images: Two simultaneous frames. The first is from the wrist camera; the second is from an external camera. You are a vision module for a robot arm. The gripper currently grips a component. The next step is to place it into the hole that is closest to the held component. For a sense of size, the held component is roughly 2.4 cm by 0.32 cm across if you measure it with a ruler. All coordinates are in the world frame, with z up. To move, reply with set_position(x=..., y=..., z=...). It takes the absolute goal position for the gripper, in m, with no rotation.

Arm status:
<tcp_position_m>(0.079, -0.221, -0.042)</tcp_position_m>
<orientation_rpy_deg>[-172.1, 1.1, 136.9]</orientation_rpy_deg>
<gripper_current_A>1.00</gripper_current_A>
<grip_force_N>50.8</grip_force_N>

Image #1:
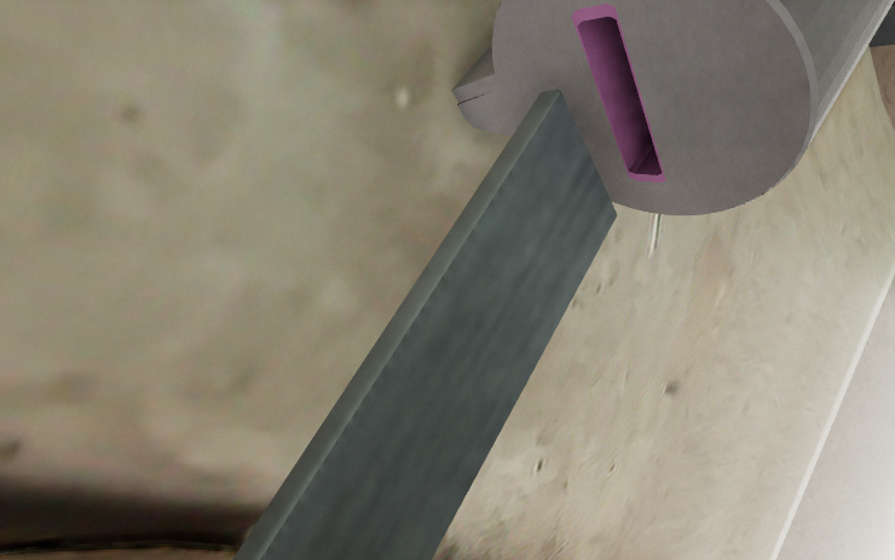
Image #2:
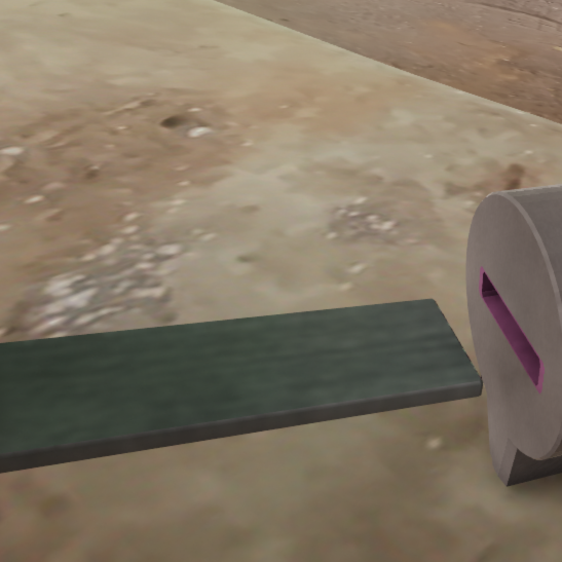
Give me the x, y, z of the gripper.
(0.079, -0.221, -0.042)
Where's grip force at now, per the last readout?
50.8 N
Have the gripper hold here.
set_position(x=0.079, y=-0.221, z=-0.042)
